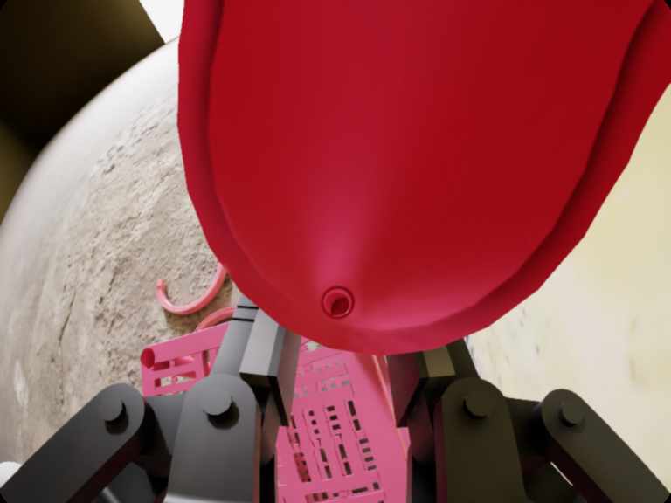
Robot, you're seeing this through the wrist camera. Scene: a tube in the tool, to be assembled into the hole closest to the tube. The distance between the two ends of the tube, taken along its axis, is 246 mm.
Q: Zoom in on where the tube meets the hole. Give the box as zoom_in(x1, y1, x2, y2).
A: zoom_in(260, 260, 360, 360)
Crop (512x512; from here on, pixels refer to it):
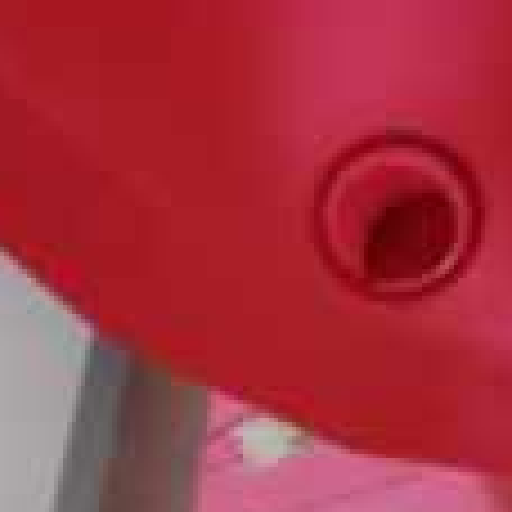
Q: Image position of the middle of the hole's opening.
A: [397, 214]
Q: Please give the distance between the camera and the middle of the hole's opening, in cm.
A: 21.6 cm
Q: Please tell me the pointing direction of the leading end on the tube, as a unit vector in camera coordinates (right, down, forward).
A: [-0.01, 0.23, 0.97]
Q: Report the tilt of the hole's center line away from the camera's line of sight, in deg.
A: 22 degrees
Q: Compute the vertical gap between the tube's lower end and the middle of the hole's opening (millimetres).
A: 6.8 mm
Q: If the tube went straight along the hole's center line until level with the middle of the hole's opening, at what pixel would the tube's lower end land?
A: [404, 239]
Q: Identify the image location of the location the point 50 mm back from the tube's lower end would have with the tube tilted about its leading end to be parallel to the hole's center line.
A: [293, 97]
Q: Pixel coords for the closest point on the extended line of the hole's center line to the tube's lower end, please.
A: [386, 200]
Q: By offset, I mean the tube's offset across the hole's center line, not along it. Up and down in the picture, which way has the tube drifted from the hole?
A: Down
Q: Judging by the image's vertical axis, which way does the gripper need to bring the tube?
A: Up
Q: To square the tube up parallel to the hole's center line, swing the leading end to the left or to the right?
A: right
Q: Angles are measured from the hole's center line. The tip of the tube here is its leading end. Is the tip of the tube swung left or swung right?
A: It's swung left.
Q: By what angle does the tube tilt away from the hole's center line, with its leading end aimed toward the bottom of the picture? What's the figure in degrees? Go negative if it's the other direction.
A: -14
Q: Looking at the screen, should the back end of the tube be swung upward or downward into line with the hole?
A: upward
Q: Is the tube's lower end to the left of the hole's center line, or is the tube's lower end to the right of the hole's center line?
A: right
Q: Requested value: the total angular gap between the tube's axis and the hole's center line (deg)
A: 20 degrees
